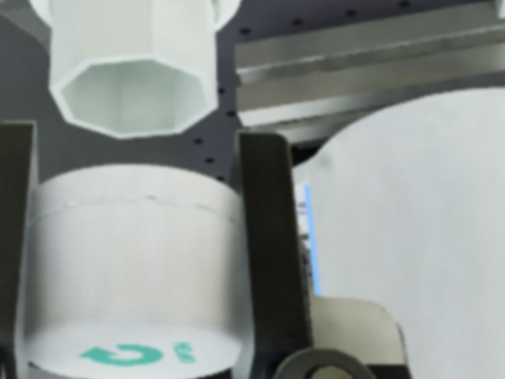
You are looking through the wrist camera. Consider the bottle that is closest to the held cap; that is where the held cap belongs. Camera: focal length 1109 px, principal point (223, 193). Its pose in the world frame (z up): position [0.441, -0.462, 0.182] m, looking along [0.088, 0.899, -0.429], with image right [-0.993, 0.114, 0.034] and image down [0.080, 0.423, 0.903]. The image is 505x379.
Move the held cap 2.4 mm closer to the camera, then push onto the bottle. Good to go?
No. That move goes the wrong way. Move the held cap 2.4 mm farther from the camera. Then push it straight on.
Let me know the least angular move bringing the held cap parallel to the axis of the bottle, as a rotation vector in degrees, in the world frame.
[1, -1, 0]
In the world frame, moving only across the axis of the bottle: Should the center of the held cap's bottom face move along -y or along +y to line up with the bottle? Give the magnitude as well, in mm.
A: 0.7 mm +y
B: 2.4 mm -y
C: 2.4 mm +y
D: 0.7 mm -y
C
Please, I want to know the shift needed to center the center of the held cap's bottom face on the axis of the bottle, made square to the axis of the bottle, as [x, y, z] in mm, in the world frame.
[0.6, 2.4, 0.0]
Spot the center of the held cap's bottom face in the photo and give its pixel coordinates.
(135, 209)
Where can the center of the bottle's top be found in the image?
(134, 98)
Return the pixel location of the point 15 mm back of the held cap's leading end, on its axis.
(134, 314)
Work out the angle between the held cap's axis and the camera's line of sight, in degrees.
66
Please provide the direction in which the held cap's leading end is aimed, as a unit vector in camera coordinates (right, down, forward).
[-0.02, -0.91, 0.41]
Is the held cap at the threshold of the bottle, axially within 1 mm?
No
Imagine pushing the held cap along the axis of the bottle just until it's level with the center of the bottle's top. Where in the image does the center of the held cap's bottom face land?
(135, 90)
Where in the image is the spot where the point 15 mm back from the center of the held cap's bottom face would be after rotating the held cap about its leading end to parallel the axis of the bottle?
(136, 313)
